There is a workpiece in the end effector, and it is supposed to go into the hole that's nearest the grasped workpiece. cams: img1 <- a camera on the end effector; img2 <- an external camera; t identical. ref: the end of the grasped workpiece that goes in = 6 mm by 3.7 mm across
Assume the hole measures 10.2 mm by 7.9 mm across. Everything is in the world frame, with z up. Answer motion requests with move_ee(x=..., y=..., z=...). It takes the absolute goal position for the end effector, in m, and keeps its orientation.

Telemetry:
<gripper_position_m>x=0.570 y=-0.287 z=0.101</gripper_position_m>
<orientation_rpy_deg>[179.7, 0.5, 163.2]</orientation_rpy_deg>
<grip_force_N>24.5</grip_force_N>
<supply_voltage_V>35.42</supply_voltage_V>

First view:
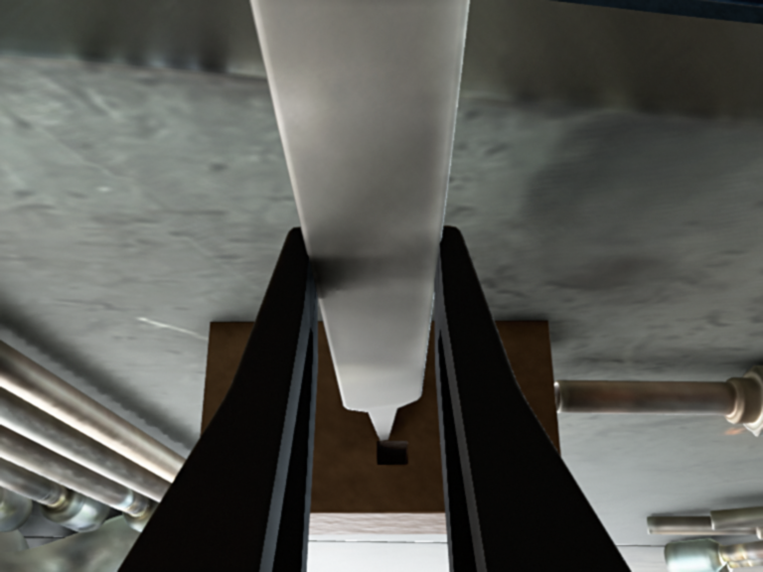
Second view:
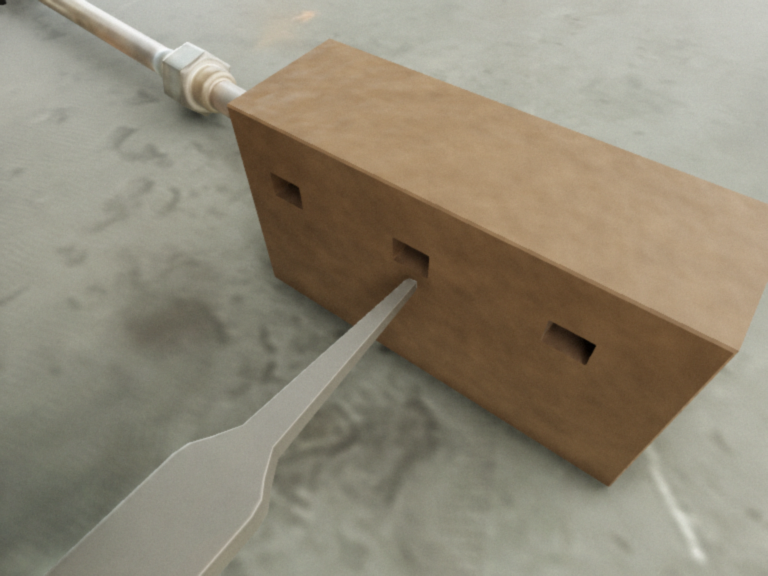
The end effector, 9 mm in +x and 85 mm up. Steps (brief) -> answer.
Now at x=0.570 y=-0.287 z=0.101
Move by x=0.009 y=0.000 z=0.085
x: 0.570 + 0.009 = 0.579
y: -0.287 + 0.000 = -0.287
z: 0.101 + 0.085 = 0.186
Answer: move_ee(x=0.579, y=-0.287, z=0.186)
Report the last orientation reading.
[179.7, 0.5, 163.2]
